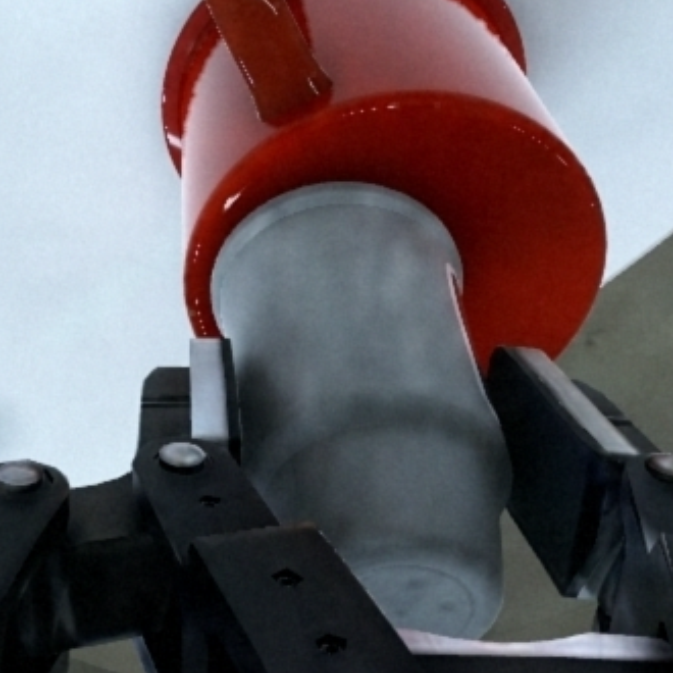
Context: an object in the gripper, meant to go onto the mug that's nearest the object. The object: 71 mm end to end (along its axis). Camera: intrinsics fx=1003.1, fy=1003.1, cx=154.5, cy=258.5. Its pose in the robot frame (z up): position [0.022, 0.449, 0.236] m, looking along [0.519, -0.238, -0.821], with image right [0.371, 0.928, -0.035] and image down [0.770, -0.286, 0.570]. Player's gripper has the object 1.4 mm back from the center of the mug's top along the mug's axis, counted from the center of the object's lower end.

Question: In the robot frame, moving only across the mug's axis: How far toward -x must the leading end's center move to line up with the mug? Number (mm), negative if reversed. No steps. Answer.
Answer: -6.9
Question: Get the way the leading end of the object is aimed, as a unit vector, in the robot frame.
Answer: [-0.01, 0.00, -1.00]
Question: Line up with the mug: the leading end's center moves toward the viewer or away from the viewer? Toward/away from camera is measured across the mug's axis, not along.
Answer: Away
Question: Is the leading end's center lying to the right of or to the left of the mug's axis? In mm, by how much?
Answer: 9.9 mm left
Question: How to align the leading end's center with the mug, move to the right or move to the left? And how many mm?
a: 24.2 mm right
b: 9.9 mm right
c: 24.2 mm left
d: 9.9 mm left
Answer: b
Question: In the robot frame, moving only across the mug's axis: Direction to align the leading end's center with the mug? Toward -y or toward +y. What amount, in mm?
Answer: 9.3 mm +y
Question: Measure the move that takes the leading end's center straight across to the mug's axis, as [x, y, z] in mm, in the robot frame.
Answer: [6.9, 9.3, 0.0]
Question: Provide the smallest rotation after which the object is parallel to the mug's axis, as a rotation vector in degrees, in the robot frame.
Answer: [0, -1, 0]
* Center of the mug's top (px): (391, 292)
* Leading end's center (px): (333, 282)
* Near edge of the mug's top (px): (353, 113)
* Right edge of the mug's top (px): (604, 246)
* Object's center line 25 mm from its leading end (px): (350, 373)
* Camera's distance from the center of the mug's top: 19.4 cm
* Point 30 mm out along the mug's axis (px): (420, 401)
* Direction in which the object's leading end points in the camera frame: [0.03, -0.58, 0.81]
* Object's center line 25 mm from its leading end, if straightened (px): (350, 371)
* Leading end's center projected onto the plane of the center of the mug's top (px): (333, 278)
